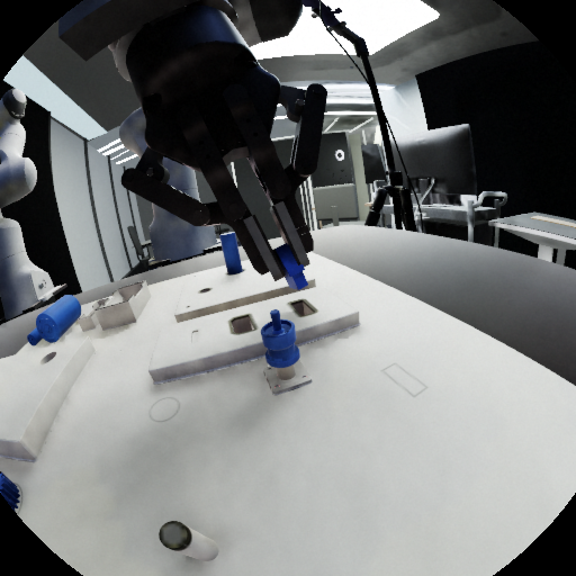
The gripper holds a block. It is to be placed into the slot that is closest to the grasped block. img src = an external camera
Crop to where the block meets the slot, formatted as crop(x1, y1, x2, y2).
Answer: crop(220, 230, 350, 360)
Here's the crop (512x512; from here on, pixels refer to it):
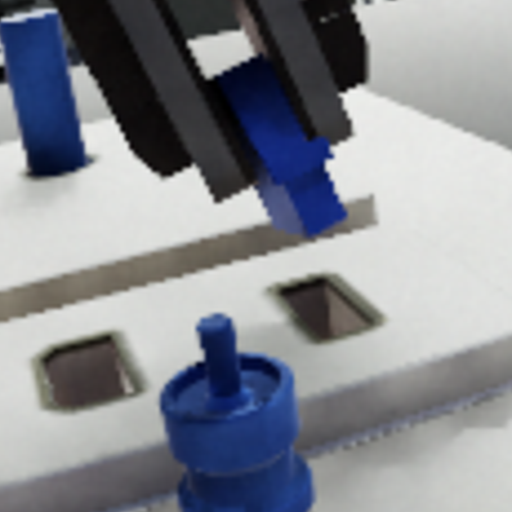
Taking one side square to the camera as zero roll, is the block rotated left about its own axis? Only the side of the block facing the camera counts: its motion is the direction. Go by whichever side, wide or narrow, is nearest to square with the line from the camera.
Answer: No
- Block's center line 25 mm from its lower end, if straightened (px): [285, 58]
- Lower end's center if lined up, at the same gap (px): [310, 224]
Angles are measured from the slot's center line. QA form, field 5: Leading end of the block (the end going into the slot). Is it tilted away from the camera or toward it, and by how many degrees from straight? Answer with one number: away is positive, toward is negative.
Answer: -9.4°
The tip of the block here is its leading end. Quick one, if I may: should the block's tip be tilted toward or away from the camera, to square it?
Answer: Away
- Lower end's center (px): [310, 223]
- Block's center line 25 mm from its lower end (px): [236, 70]
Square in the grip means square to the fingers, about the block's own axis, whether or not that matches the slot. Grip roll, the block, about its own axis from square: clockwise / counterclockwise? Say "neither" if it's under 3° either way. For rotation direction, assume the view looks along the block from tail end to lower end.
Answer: Counterclockwise
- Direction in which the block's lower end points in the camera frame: [0.43, 0.89, 0.17]
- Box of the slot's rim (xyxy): [275, 276, 373, 338]
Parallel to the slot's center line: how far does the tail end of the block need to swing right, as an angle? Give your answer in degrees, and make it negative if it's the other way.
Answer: 16.8
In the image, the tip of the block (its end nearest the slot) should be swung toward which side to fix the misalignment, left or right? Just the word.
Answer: left
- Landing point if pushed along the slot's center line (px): [322, 304]
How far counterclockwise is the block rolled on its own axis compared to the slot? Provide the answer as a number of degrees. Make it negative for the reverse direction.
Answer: 1.9
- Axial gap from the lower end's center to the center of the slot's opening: 13.3 mm
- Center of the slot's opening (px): [322, 305]
